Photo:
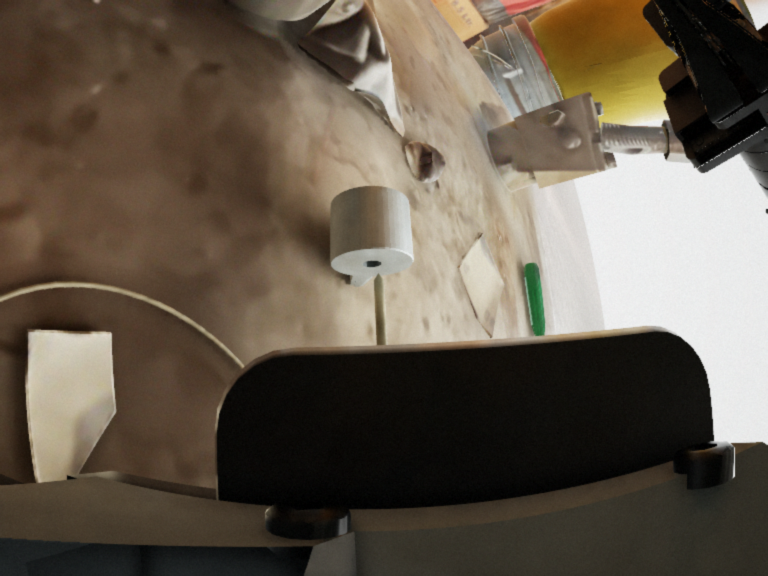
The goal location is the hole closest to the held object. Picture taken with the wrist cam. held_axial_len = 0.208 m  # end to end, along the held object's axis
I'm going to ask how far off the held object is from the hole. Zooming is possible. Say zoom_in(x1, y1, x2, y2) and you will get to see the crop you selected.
zoom_in(300, 250, 400, 350)
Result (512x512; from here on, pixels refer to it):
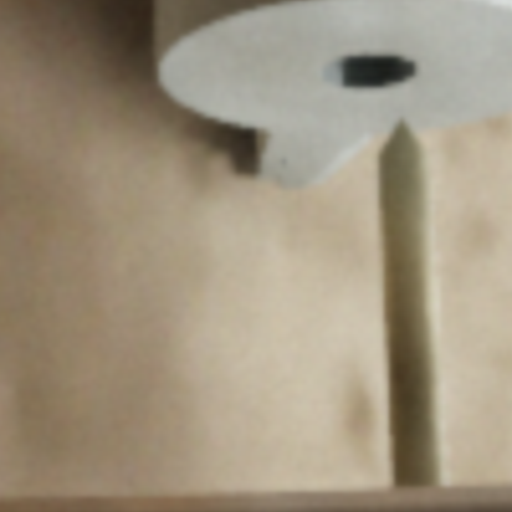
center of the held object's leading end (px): (402, 117)
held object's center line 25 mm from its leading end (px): (418, 457)
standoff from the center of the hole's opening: 0.004 m
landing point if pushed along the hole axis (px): (400, 71)
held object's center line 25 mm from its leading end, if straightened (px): (417, 458)
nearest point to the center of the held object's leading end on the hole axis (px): (370, 117)
